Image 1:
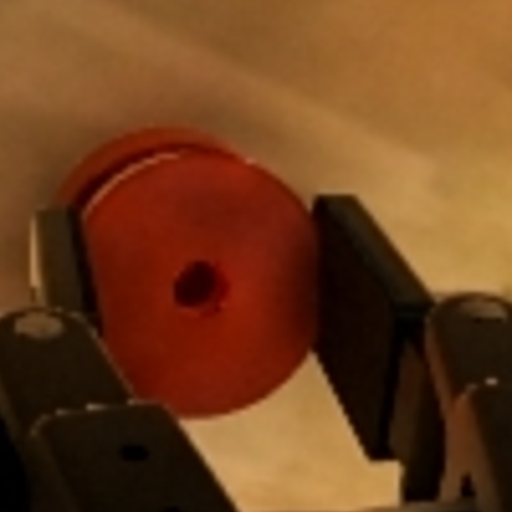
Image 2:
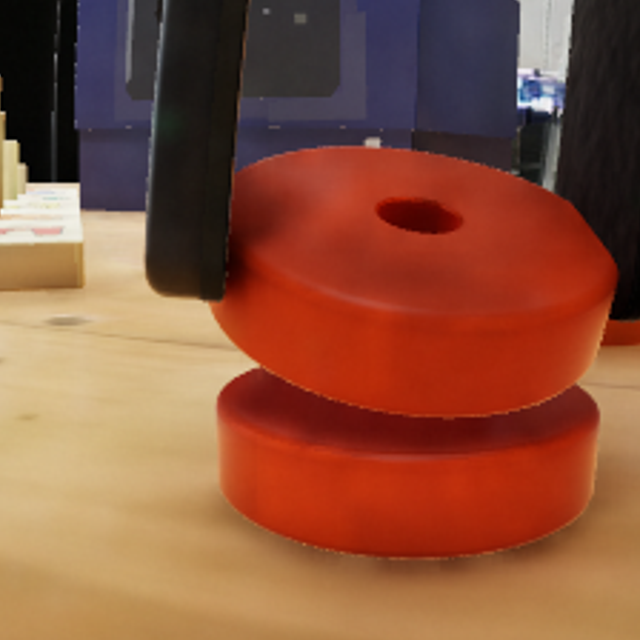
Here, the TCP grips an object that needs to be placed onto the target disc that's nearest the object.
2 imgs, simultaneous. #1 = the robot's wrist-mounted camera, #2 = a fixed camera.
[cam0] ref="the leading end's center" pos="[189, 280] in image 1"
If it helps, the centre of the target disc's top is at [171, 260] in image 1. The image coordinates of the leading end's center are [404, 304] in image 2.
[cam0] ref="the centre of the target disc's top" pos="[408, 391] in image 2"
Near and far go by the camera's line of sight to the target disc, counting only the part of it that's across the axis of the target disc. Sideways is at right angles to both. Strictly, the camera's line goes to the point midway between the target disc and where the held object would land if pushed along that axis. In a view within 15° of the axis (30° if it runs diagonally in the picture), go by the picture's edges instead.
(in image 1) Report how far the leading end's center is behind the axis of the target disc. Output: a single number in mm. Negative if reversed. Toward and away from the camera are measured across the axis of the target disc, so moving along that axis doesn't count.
-0.3

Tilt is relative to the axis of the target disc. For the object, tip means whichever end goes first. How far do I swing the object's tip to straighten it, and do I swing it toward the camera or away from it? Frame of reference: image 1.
19°, toward the camera

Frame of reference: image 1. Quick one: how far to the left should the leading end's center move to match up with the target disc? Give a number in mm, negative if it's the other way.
1.0

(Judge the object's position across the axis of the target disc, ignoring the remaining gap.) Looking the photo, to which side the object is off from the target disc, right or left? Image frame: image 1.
Right

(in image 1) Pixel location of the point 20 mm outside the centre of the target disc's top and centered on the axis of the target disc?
[202, 321]

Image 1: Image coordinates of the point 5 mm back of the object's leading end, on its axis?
[195, 284]

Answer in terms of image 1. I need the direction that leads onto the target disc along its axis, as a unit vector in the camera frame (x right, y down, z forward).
[-0.08, -0.29, 0.95]

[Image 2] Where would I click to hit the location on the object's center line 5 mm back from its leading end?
[412, 256]

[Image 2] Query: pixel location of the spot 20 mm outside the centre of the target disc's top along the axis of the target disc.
[414, 183]

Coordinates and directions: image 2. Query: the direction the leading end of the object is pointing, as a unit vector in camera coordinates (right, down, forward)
[-0.16, 0.87, 0.47]

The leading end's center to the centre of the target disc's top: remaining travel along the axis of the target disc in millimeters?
8.7 mm

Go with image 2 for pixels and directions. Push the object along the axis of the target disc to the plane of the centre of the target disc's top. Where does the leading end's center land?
[401, 393]

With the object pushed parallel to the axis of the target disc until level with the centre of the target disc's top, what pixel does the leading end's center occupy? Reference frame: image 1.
[176, 256]

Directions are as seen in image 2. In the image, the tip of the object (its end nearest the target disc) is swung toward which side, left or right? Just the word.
left

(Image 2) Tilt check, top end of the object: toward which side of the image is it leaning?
Right
